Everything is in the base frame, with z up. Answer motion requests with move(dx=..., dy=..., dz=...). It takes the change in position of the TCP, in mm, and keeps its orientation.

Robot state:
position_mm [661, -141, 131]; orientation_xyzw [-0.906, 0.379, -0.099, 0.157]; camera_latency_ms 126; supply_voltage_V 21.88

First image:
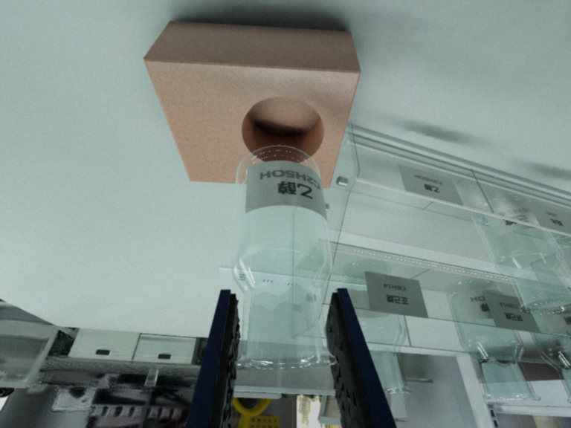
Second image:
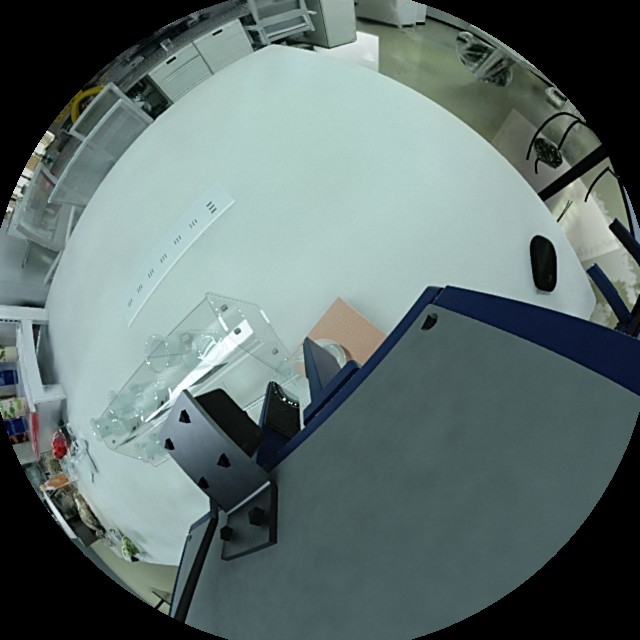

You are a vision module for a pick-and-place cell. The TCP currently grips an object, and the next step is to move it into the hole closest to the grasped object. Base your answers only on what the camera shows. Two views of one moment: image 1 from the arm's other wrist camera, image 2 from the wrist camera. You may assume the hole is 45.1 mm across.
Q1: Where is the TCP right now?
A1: [661, -141, 131]
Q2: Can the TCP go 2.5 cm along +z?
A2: move(dx=0, dy=0, dz=25)
